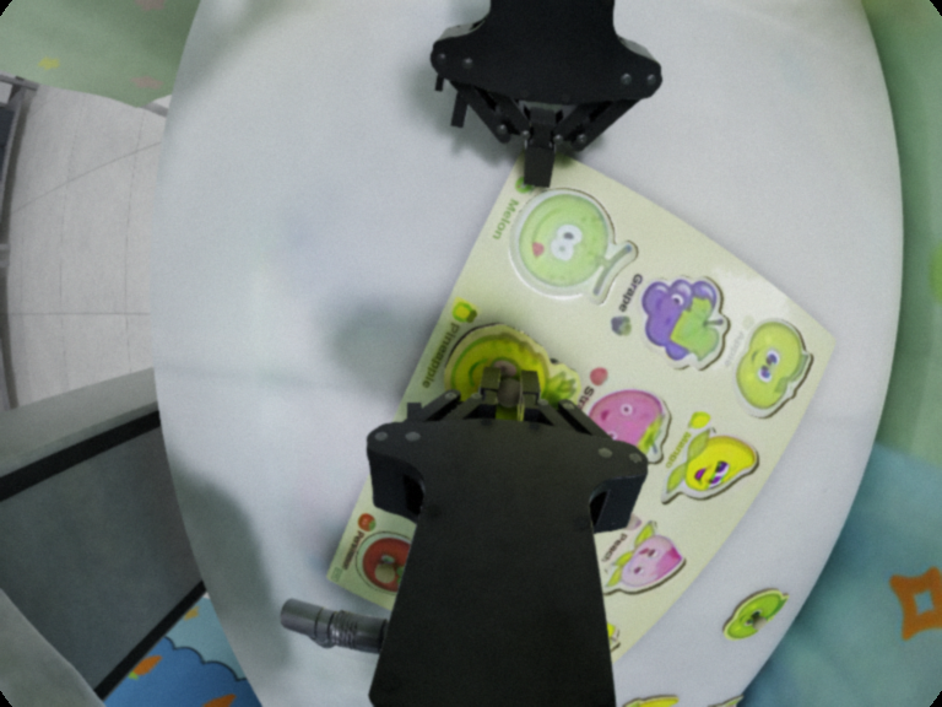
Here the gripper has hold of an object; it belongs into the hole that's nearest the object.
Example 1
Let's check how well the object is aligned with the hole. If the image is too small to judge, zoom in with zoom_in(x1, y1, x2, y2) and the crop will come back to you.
zoom_in(410, 260, 650, 500)
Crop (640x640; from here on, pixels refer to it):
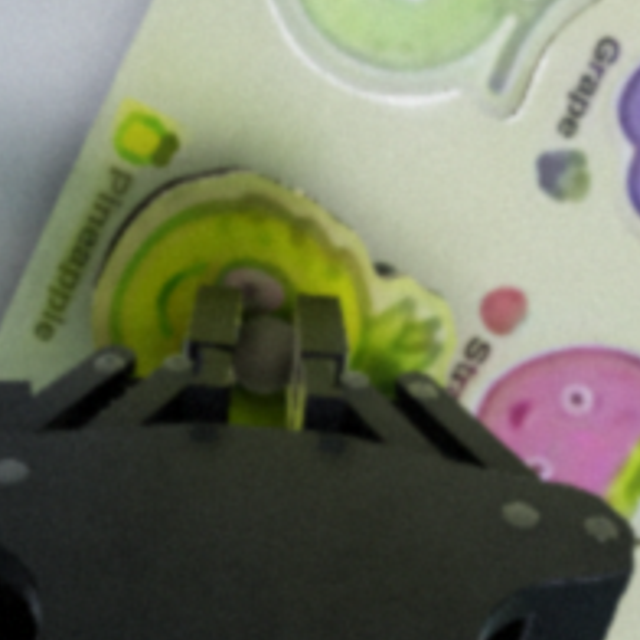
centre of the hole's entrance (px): (260, 324)
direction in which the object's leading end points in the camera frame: [0.09, -0.23, 0.97]
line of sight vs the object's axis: 18°

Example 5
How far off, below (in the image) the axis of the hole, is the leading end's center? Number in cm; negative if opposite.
-0.1

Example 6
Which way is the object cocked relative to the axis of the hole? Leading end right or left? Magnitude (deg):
0°

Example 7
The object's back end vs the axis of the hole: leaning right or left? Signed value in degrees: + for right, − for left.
0
